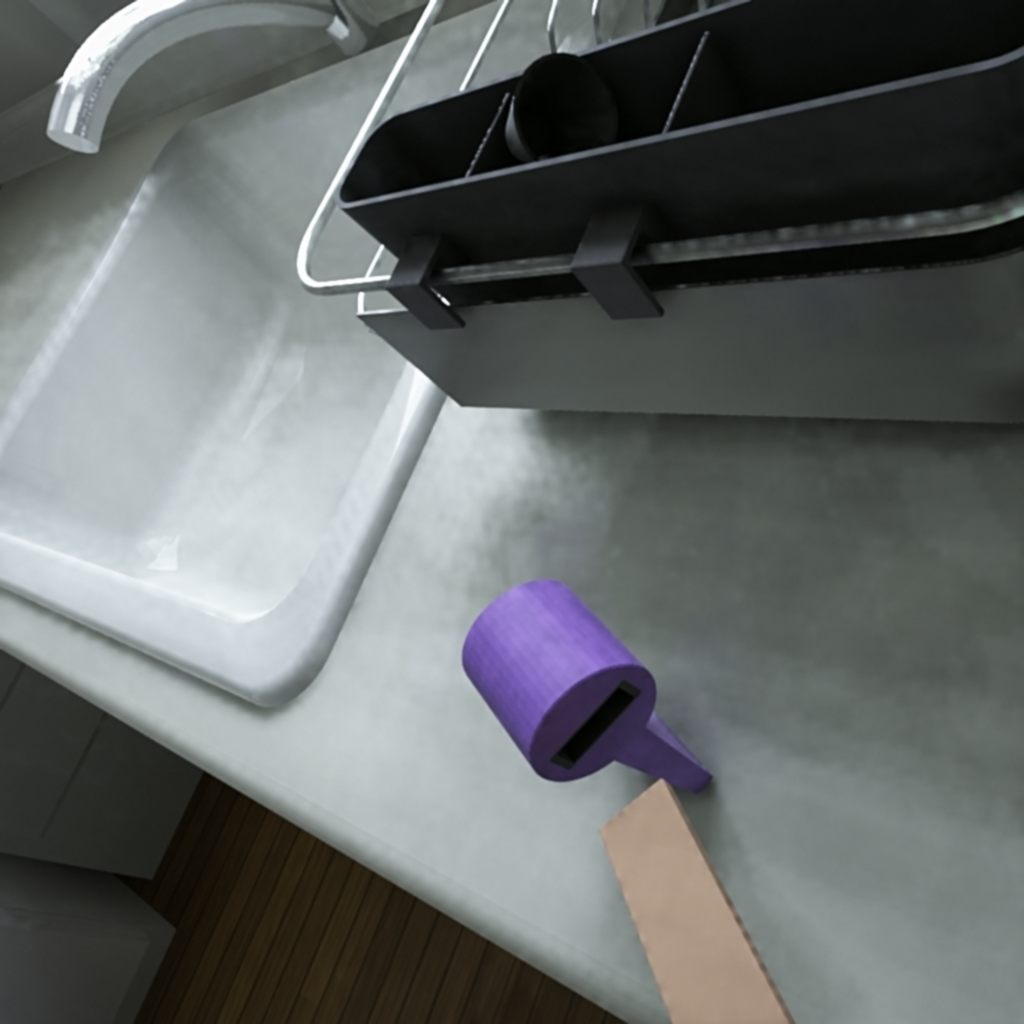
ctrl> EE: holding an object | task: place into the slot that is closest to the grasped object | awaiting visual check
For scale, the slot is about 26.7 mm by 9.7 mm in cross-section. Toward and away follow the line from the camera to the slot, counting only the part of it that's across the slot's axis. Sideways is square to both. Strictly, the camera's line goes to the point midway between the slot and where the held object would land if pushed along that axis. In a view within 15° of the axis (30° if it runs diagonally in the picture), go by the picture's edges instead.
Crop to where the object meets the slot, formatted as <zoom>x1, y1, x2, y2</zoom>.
<zoom>360, 574, 810, 1024</zoom>
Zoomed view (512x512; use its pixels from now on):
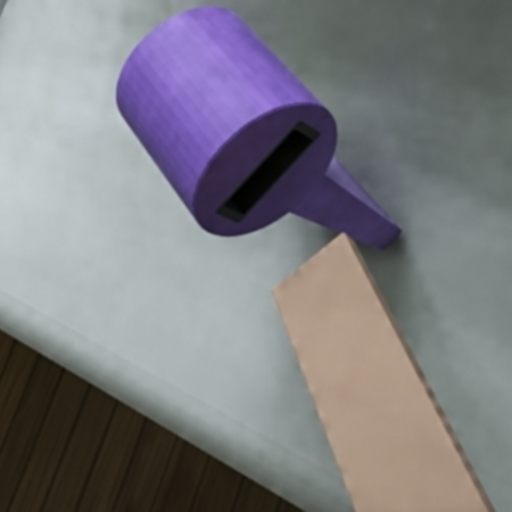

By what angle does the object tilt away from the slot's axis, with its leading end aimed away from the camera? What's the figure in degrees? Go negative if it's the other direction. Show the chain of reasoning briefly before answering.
If it were straight, the object would be seen about 63° from end-on
It's seen about 43° from end-on
Its rear end leans 63 - 43 = 20° nearer to the camera, so its leading end points further from the camera
Final answer: 20

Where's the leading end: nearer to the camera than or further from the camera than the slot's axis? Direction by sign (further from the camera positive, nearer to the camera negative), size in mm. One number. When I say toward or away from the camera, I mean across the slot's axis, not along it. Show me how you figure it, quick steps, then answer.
Leading end at x=313, y=266, slot at x=268, y=172
Gap along the axis ≈ 29.2 mm
Pushed straight in, it lands at x=245, y=181
Its miss has a component of 8.6 px nearer to the camera
Scale that way ≈ 2.18 px/mm
Offset = 8.6 / 2.18 = 3.9 mm
Final answer: -3.9

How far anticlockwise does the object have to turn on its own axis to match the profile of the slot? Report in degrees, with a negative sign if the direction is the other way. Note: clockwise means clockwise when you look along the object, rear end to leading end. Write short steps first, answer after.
Across its leading end, its midline runs from x=277, y=296 to x=349, y=237
Matched to the slot, that would run from x=279, y=297 to x=347, y=235
So it's rolled about 4° clockwise
Final answer: 4
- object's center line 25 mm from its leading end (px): x=349, y=347
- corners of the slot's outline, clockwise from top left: x=294, y=128, x=312, y=140, x=243, y=215, x=223, y=205
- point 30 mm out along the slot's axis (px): x=339, y=259
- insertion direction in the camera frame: [-0.49, -0.50, 0.72]
